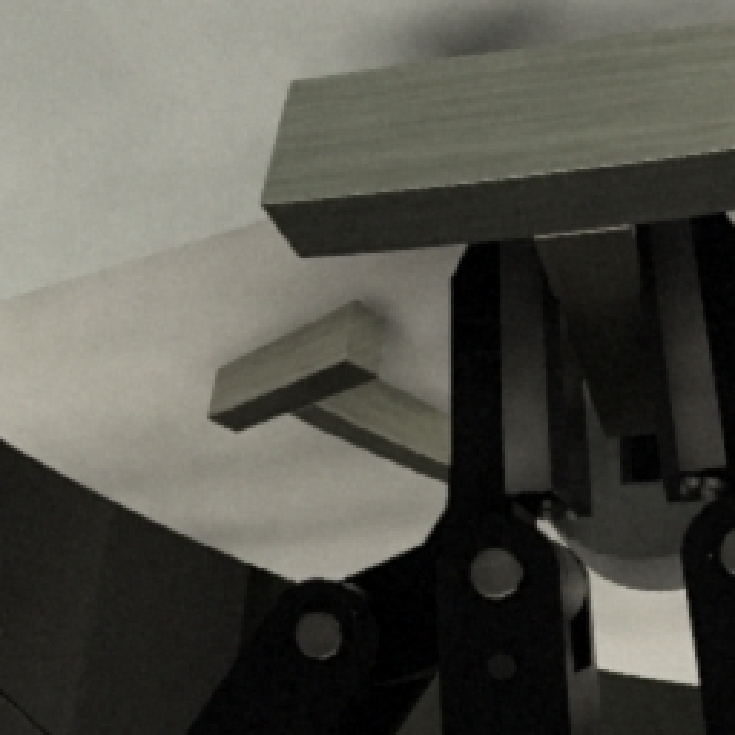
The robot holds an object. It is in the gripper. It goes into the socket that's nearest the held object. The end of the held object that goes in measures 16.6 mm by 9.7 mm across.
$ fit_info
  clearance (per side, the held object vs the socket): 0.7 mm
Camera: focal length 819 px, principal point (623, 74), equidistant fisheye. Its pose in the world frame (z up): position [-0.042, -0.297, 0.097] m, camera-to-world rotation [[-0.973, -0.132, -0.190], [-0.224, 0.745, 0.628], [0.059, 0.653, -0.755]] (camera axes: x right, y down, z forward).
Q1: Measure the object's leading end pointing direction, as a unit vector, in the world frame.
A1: [-0.33, 0.94, -0.07]
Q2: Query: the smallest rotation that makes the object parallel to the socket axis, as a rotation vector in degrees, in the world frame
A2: [4, 1, 2]
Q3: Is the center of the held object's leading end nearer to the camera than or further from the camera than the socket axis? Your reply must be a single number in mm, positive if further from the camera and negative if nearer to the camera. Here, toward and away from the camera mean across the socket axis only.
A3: -0.6
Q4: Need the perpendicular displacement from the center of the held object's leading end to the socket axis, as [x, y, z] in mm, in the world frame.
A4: [-0.2, -0.1, -0.6]
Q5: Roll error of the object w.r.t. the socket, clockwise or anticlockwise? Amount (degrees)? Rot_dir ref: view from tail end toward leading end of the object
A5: 2 degrees anticlockwise
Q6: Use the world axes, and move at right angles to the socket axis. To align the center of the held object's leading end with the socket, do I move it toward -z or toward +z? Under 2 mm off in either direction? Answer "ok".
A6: ok
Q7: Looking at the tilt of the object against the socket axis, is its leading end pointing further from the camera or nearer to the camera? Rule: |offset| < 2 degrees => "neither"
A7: Further
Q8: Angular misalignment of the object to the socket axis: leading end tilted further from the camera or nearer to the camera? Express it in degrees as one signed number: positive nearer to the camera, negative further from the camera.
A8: -4
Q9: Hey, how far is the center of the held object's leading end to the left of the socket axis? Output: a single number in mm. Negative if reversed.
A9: 0.4
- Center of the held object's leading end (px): (632, 389)
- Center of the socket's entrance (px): (648, 438)
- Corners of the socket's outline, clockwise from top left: (616, 399), (673, 393), (681, 478), (621, 484)
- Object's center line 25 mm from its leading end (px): (615, 321)
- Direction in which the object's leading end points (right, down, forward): [0.10, 0.70, 0.71]
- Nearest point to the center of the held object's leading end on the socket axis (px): (633, 386)
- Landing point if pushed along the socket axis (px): (647, 441)
